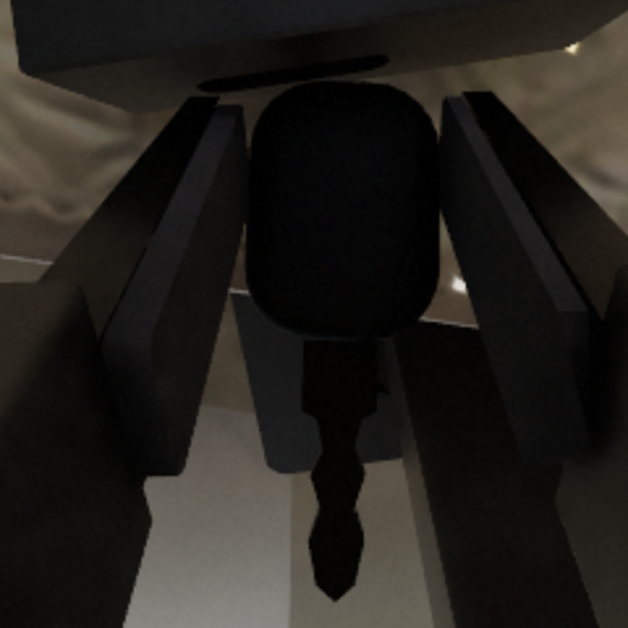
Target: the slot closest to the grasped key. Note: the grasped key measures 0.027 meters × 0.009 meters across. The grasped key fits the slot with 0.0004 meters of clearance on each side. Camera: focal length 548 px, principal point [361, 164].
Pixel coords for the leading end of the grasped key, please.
[347, 84]
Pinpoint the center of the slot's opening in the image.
[294, 75]
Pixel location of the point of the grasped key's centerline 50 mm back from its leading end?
[337, 447]
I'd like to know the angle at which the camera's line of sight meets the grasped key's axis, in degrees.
74°
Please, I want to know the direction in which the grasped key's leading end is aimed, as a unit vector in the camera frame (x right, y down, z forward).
[0.02, -0.99, 0.14]
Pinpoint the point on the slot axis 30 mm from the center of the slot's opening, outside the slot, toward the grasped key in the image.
[326, 280]
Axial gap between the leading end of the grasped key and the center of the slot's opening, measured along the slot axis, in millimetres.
2.5 mm
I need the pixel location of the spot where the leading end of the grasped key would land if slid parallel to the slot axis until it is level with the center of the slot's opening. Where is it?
[344, 67]
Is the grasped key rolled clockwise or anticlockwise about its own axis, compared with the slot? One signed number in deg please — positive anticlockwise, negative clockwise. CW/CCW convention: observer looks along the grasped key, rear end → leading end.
0
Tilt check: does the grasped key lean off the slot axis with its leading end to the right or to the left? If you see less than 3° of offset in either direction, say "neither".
Right
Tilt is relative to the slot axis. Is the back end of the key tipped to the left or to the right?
left
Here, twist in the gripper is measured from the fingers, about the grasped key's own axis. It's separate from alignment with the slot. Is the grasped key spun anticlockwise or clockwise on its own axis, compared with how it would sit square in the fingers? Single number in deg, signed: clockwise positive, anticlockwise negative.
-1
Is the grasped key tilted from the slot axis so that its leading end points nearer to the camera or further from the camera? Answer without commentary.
Further
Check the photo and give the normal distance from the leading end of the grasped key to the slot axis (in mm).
7.3 mm
